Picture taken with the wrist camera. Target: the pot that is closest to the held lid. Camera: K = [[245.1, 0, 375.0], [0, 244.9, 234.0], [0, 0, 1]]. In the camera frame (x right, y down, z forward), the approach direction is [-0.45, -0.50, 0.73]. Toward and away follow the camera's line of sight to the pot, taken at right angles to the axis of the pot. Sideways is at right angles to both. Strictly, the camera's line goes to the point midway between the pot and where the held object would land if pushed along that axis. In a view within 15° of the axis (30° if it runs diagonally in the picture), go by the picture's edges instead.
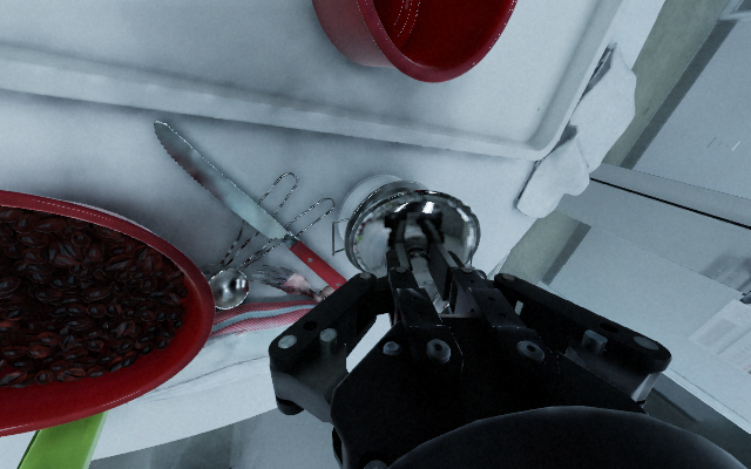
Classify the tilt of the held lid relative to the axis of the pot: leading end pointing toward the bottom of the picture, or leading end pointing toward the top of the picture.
up
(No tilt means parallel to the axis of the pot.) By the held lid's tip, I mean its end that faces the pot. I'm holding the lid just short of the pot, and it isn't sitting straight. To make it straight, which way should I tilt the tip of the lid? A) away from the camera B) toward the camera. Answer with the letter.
B
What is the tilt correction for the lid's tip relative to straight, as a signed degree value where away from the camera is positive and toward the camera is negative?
-12°
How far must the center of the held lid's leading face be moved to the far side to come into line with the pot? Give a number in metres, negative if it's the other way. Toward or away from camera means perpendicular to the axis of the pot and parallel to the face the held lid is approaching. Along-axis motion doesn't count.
0.0227
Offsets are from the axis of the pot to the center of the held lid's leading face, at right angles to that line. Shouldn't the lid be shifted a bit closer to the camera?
No
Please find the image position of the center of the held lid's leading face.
(413, 245)
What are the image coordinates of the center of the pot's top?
(394, 232)
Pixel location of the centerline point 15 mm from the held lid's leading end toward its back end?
(416, 260)
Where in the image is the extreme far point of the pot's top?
(418, 254)
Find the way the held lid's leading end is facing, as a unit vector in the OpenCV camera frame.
[-0.01, -0.65, 0.76]
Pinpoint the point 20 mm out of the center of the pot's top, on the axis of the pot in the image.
(406, 243)
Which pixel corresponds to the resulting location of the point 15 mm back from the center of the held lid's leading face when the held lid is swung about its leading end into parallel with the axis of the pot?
(425, 256)
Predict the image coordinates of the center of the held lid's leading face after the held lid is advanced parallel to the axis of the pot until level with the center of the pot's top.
(383, 217)
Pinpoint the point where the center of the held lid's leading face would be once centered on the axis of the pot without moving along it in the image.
(423, 260)
